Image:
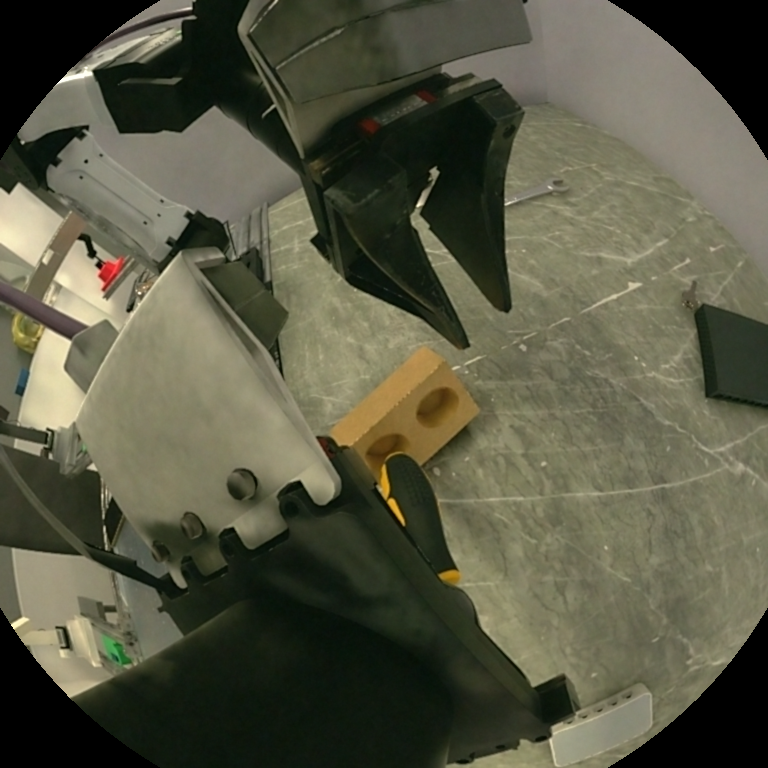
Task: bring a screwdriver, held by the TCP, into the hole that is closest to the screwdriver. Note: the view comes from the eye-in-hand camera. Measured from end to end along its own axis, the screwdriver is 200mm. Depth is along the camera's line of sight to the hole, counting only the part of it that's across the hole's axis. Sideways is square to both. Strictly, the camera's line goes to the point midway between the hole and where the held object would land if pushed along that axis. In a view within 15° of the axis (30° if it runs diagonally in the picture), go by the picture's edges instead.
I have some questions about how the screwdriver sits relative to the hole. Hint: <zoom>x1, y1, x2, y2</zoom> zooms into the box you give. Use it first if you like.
<zoom>300, 380, 510, 590</zoom>
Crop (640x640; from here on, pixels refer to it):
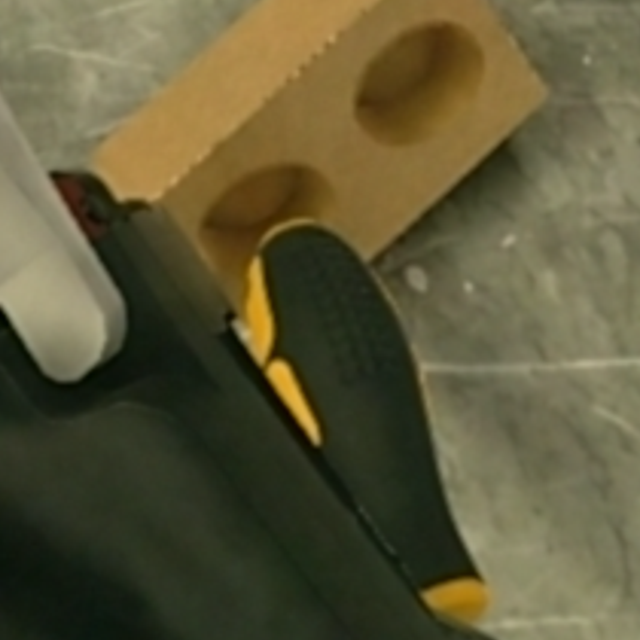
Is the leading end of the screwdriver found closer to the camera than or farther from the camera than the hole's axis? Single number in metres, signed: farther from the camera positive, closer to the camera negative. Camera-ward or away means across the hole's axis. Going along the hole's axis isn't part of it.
0.0014
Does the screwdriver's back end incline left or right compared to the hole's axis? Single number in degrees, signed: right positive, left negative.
-8
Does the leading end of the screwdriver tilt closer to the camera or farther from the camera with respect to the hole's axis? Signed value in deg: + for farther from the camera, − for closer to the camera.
-3
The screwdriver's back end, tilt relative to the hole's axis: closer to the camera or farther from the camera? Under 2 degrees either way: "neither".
farther
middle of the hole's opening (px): [268, 222]
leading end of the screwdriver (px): [291, 244]
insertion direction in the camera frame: [-0.34, -0.38, 0.86]
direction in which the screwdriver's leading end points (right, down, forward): [-0.23, -0.49, 0.84]
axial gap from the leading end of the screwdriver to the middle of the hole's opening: 0.0095 m
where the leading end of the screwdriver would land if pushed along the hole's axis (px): [277, 221]
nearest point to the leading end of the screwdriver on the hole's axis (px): [282, 244]
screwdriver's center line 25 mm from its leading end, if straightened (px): [333, 309]
